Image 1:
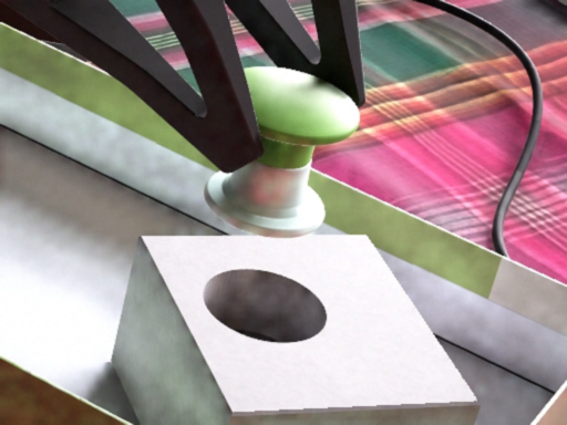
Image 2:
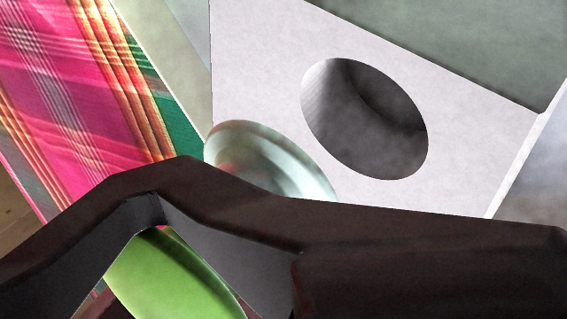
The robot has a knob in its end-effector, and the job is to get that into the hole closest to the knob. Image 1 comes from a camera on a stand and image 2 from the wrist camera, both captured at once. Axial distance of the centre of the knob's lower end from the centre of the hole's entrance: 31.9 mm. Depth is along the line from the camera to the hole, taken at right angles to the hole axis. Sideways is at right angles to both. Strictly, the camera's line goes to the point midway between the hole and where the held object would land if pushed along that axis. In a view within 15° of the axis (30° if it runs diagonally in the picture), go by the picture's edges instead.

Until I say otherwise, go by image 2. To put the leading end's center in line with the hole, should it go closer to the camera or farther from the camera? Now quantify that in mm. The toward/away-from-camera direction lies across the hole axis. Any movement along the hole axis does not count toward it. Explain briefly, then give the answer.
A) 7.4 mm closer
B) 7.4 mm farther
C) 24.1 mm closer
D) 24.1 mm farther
Image 2: leading end at (273, 185), hole at (360, 122)
Image 1: leading end at (263, 205), hole at (265, 305)
Let g be the gap along the axis, d the offset away from image 2's camera, and s the offset to the right in image 2
s ≈ -4.4 mm
In image 2 it looks 19.5 mm out along the axis: 0.76 g + 0.65 d + 0.01 s = 19.5
In image 1 it looks -6.8 mm across the axis (right is positive): 0.99 d - 0.13 s = -6.8
Solving: g = 32.1 mm, d = -7.4 mm
Answer: B
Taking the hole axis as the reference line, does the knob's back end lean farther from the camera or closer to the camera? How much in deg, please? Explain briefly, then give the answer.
If it were straight, the knob would be seen about 59° from end-on
It's seen about 59° from end-on
Its back end leans 59 - 59 = 0°
Answer: 0°
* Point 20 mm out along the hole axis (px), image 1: (281, 241)
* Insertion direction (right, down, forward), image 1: [-0.22, 0.84, 0.50]
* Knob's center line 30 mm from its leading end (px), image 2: (165, 301)
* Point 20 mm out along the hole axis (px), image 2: (310, 177)
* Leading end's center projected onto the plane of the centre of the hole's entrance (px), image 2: (360, 92)
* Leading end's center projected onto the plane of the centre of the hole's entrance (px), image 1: (237, 308)
